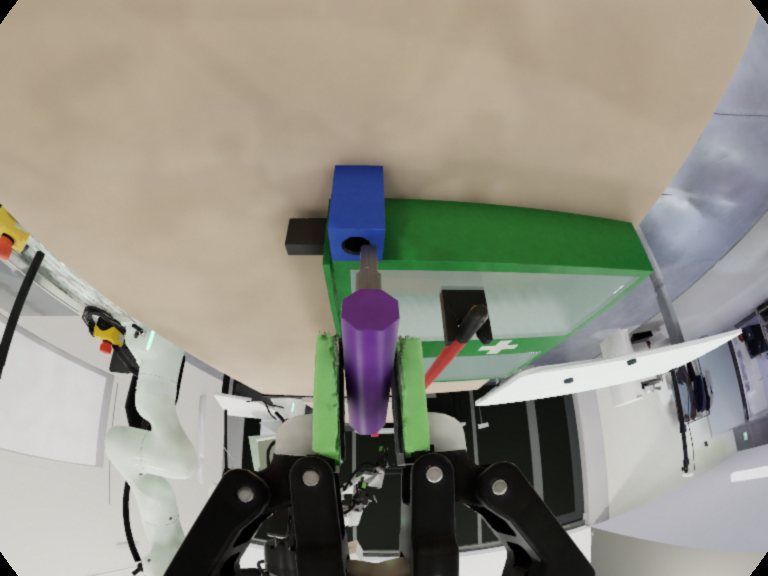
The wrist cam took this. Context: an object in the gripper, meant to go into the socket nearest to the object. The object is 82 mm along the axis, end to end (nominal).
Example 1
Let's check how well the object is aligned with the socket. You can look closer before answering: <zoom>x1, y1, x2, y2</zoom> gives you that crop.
<zoom>310, 210, 410, 310</zoom>
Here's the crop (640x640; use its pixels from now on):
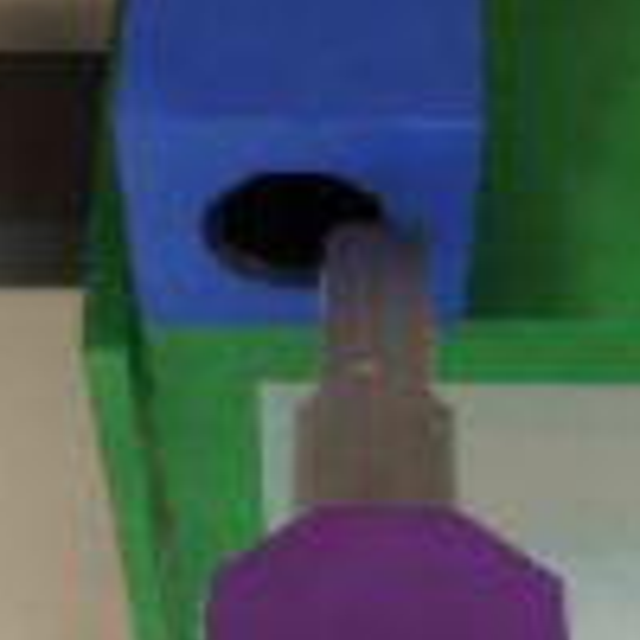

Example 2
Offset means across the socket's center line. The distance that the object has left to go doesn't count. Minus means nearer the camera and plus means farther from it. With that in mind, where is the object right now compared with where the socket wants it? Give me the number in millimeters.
-2.9 mm

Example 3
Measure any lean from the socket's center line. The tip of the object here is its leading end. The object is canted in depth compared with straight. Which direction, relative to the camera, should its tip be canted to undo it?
Toward the camera

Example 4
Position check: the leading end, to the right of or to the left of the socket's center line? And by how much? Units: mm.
6.2 mm right

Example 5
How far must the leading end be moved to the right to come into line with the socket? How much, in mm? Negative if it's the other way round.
-6.2
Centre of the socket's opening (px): [299, 231]
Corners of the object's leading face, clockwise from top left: [332, 216], [422, 218], [419, 290], [331, 288]
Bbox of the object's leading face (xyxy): [331, 216, 422, 290]
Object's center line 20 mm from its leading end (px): [375, 416]
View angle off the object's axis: 35 degrees
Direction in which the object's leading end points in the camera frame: [-0.03, -0.67, 0.74]
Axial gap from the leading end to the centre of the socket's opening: 4.2 mm
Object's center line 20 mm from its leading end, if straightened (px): [376, 474]
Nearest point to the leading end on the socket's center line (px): [297, 274]
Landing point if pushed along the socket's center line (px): [376, 211]
